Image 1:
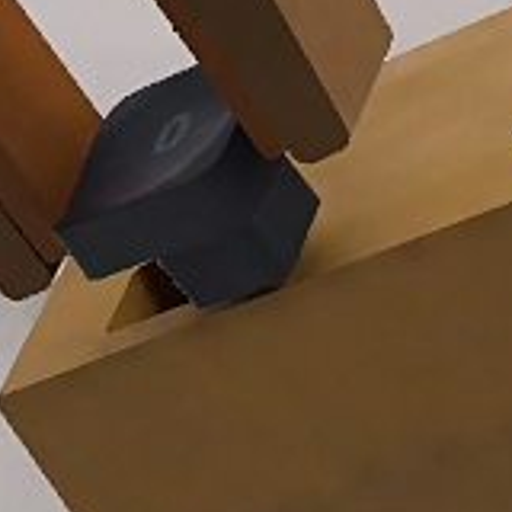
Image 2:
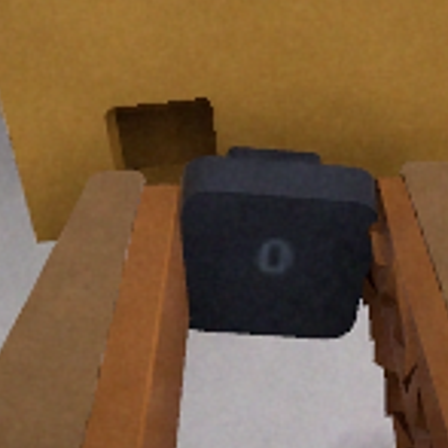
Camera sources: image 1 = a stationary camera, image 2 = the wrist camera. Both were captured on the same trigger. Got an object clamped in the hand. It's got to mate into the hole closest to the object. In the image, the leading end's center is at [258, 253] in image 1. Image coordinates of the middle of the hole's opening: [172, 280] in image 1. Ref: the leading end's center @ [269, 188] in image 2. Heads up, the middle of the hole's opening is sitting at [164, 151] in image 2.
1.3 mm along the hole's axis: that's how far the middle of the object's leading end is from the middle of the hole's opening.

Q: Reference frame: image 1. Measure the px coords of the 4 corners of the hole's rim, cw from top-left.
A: [135, 267], [242, 224], [213, 293], [102, 336]
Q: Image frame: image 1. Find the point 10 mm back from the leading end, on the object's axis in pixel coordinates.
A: [174, 150]
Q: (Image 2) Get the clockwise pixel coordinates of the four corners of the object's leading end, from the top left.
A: [226, 145], [322, 153], [309, 228], [219, 222]
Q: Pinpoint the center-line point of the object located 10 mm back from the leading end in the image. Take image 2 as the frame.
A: [272, 258]
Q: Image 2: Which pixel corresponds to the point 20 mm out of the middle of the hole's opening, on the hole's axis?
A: [159, 275]
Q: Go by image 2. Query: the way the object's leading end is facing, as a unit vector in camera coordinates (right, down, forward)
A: [0.00, -0.62, 0.79]
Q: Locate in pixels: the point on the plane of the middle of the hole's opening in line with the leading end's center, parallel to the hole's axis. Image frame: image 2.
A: [268, 182]
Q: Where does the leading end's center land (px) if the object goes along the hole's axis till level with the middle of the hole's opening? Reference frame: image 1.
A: [267, 269]
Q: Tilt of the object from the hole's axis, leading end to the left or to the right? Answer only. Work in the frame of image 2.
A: Right
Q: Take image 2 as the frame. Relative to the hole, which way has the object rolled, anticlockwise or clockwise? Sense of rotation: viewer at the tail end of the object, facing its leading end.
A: Clockwise
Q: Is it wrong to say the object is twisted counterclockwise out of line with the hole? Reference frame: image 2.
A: Yes
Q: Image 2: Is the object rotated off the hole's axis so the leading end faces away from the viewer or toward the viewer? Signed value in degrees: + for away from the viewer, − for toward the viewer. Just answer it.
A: -7
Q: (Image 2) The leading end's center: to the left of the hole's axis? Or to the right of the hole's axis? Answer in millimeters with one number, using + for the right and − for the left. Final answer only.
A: 9
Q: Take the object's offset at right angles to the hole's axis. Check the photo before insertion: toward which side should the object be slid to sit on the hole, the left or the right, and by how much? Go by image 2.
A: The left, 9 mm
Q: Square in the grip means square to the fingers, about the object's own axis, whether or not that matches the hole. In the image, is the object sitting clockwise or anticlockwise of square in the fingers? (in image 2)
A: clockwise
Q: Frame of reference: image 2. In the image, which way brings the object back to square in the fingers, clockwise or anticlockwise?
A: anticlockwise
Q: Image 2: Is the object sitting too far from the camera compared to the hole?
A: Yes
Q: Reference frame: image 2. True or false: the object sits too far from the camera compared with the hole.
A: True
